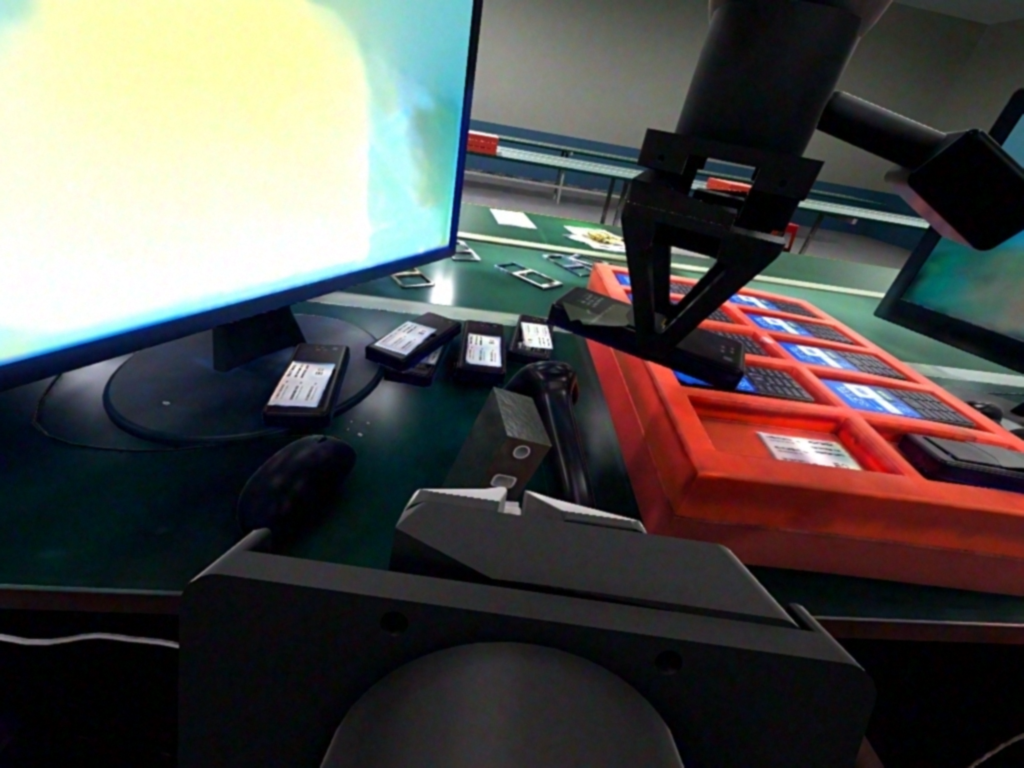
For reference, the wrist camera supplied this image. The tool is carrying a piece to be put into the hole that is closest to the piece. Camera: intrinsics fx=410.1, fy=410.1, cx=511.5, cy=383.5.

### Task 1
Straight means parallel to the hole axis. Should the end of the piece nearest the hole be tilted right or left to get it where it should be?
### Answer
left
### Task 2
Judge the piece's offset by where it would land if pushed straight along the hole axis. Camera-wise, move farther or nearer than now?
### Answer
Farther
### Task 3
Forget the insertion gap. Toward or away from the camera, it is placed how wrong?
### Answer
Too much toward the camera
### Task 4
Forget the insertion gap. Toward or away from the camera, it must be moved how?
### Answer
Away from the camera
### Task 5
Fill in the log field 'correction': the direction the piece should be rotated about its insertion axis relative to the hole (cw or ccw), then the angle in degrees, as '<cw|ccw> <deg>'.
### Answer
cw 21.9
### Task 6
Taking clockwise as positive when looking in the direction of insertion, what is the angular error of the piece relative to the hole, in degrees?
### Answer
-21.9°
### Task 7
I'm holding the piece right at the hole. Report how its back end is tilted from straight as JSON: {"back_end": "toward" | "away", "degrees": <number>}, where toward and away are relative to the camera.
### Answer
{"back_end": "toward", "degrees": 18.0}
